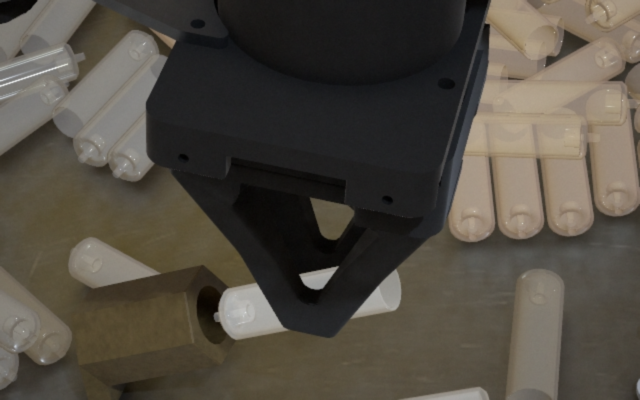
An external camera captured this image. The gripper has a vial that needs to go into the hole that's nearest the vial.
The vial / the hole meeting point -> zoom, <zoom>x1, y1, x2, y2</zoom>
<zoom>130, 250, 280, 400</zoom>
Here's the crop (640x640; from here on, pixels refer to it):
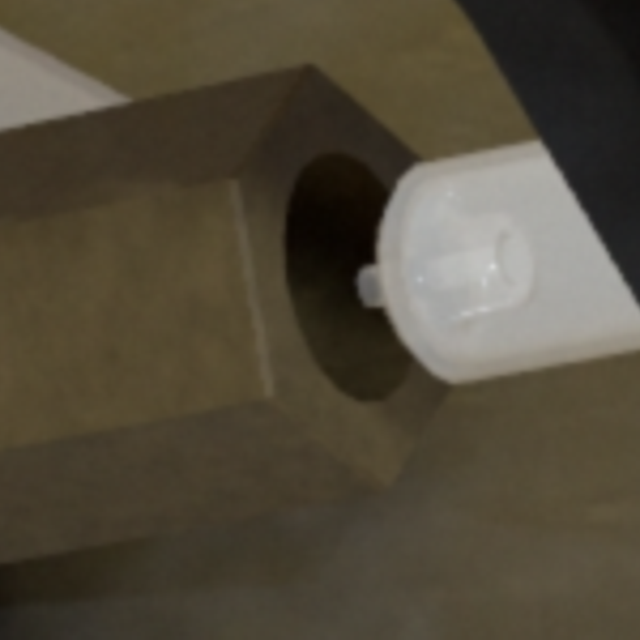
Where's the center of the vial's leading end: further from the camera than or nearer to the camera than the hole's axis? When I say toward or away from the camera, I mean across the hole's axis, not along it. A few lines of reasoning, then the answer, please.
Leading end at x=368, y=287, hole at x=352, y=276
Gap along the axis ≈ 4.9 mm
Pushed straight in, it lands at x=304, y=300
Its miss has a component of 52.4 px nearer to the camera
Scale that way ≈ 7.83 px/mm
Offset = 52.4 / 7.83 = 6.7 mm
Final answer: Nearer
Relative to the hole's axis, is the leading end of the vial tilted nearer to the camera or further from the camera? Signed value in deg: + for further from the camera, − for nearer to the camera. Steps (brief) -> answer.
If it were straight, the vial would be seen about 59° from end-on
It's seen about 59° from end-on
Its back end leans 59 - 59 = 0°
Final answer: 0
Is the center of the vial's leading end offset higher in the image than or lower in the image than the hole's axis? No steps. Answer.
Lower
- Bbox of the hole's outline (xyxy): [284, 152, 419, 401]
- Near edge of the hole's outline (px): x=287, y=289
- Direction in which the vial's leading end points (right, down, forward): [-0.87, 0.19, 0.45]
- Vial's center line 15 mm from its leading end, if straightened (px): x=566, y=248
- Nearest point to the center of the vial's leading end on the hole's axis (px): x=416, y=263
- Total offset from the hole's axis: 6.7 mm
